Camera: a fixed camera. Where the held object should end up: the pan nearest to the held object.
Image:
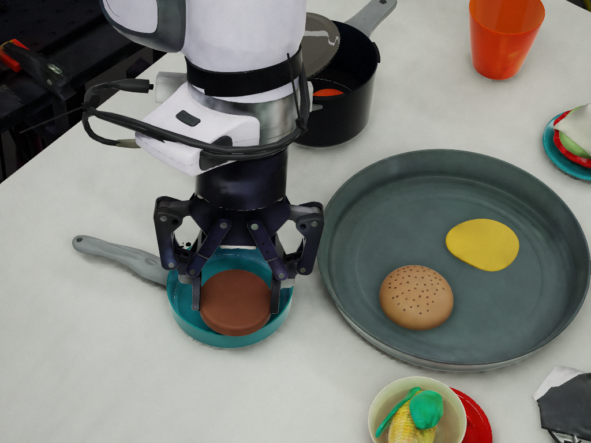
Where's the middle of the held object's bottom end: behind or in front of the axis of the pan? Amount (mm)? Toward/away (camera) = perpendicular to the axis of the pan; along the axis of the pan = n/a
In front, 32 mm
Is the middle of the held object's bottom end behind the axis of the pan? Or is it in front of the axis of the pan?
In front
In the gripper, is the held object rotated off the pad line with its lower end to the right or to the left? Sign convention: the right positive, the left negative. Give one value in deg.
1
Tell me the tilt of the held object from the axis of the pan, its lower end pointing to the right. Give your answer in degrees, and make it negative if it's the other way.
-1
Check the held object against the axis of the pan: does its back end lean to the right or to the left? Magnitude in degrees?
Right, 1 degree
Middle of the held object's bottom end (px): [235, 306]
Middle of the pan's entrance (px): [229, 283]
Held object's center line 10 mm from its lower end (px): [235, 300]
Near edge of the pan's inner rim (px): [231, 334]
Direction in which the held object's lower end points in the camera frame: [-0.05, 0.64, 0.77]
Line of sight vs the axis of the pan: 37 degrees
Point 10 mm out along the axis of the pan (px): [229, 276]
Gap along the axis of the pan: 8 mm
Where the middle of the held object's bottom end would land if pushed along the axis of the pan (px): [235, 312]
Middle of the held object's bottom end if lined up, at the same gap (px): [229, 277]
